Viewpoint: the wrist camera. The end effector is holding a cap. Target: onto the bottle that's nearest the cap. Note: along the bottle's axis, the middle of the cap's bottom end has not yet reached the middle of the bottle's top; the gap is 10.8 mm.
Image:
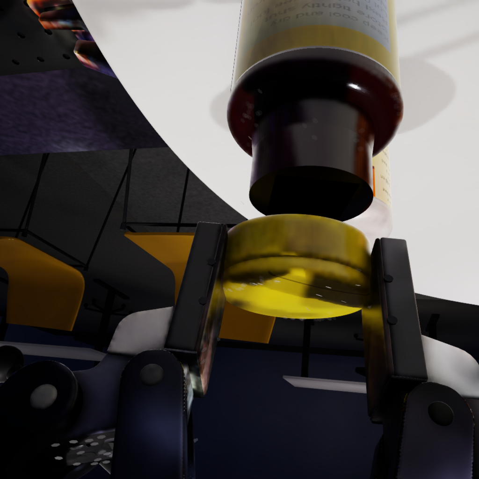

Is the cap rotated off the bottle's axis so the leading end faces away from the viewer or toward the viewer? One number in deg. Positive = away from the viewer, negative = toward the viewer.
1

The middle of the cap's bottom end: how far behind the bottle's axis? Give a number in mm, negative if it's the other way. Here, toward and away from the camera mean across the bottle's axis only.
8.3

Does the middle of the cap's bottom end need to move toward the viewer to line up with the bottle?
yes

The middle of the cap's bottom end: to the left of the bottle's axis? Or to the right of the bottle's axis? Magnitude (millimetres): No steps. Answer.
left, 3.3 mm

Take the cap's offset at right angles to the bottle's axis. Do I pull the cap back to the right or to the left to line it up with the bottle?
right

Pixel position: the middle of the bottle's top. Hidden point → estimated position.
(309, 199)

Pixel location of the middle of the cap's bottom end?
(295, 247)

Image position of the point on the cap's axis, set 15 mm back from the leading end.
(293, 300)

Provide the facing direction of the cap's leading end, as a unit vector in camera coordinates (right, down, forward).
[0.09, -0.91, 0.41]

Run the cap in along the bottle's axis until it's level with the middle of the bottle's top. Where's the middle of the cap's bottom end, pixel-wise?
(297, 212)

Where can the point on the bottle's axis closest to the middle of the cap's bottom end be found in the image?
(308, 236)
